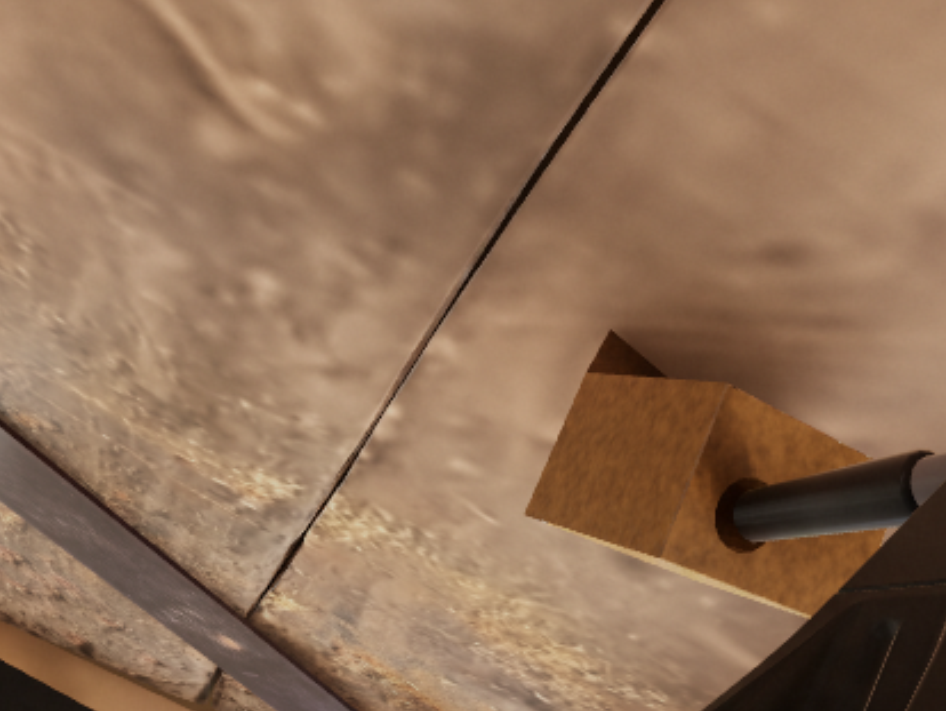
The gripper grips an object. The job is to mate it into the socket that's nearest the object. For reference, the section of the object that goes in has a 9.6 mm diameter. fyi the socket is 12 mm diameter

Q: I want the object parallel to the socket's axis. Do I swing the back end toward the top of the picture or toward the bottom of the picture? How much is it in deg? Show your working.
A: Leading end at (750, 516)
30 mm back along its center line: (867, 496)
If it were straight, that would be at (869, 544)
The difference has a component of 46.7 px toward the top of the picture
At about 7.26 px/mm, that's 46.7 / 7.26 = 6.4 mm
Its back end leans asin(6.4 / 30) = 12° that way, so its leading end points toward the bottom of the picture
Answer: down, 12 degrees

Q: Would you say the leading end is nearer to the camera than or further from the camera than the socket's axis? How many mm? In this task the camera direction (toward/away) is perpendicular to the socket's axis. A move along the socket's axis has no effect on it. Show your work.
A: Leading end at (750, 516), socket at (747, 515)
Gap along the axis ≈ 1.6 mm
Pushed straight in, it lands at (744, 515)
Its miss has a component of 2.2 px nearer to the camera
Scale that way ≈ 5.11 px/mm
Offset = 2.2 / 5.11 = 0.4 mm
Answer: nearer, 0.4 mm
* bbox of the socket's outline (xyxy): [714, 477, 777, 552]
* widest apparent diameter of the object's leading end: 53 px
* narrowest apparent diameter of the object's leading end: 43 px
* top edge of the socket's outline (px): (756, 477)
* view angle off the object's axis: 34 degrees
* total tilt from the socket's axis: 13 degrees
